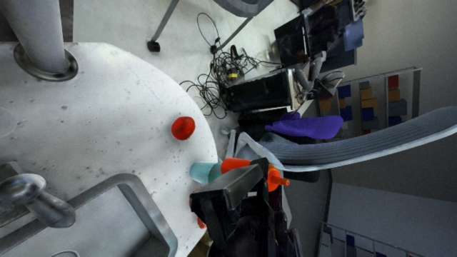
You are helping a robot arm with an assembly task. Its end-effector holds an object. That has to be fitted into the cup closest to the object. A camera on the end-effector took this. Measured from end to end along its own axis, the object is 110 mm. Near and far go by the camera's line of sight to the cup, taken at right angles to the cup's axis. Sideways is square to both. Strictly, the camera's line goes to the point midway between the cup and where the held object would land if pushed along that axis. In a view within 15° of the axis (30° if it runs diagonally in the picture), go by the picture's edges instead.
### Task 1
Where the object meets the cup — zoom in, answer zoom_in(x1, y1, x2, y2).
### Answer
zoom_in(200, 100, 350, 250)
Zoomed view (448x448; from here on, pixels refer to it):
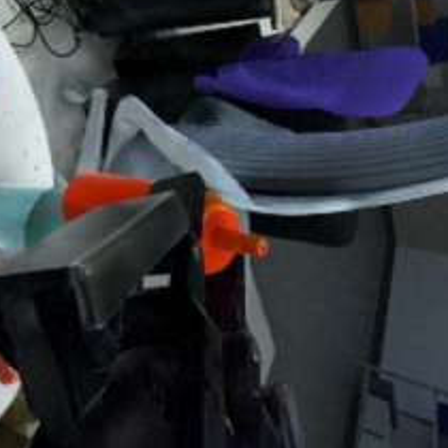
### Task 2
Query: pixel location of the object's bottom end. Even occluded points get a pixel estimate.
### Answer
[87, 200]
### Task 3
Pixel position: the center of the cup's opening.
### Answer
[53, 227]
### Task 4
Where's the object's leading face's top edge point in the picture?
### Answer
[95, 171]
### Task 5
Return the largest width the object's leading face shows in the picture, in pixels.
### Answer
61 px
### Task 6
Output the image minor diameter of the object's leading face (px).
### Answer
50 px
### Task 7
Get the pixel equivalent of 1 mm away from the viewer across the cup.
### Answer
1.2
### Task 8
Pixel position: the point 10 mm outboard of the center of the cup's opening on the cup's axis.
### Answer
[65, 230]
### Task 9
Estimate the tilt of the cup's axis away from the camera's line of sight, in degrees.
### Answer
45°
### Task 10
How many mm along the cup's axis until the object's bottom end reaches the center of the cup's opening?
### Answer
24.4 mm
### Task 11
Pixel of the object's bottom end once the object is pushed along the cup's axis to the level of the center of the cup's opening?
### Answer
[58, 195]
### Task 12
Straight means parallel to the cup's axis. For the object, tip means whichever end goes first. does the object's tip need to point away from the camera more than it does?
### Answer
no
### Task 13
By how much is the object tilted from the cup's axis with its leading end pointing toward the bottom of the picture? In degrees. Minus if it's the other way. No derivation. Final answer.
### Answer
-8
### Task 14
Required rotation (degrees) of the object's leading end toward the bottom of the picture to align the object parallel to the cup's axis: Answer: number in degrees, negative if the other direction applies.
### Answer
8
